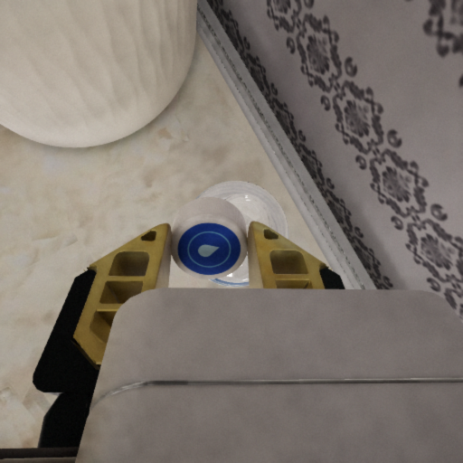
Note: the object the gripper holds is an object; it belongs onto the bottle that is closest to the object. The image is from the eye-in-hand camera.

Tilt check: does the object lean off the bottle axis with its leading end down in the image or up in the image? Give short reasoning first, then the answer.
Leading end at (209, 229)
10 mm back along its center line: (209, 242)
If it were straight, that would be at (209, 226)
The difference has a component of 15.2 px down in the image
At about 2.51 px/mm, that's 15.2 / 2.51 = 6.1 mm
Its top leans asin(6.1 / 10) = 38° that way, so its leading end points up in the image
So: up
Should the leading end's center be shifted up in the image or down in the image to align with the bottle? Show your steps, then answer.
Leading end at (209, 229), bottle at (243, 221)
Gap along the axis ≈ 11.7 mm
Pushed straight on, it lands at (209, 232)
Its miss has a component of 11.2 px down in the image
Scale that way ≈ 2.19 px/mm
Offset = 11.2 / 2.19 = 5.1 mm
So: up
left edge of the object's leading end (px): (172, 229)
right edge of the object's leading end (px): (246, 230)
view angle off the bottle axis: 9°
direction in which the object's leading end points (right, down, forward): [-0.05, -0.52, 0.86]
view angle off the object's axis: 31°
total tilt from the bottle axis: 37°
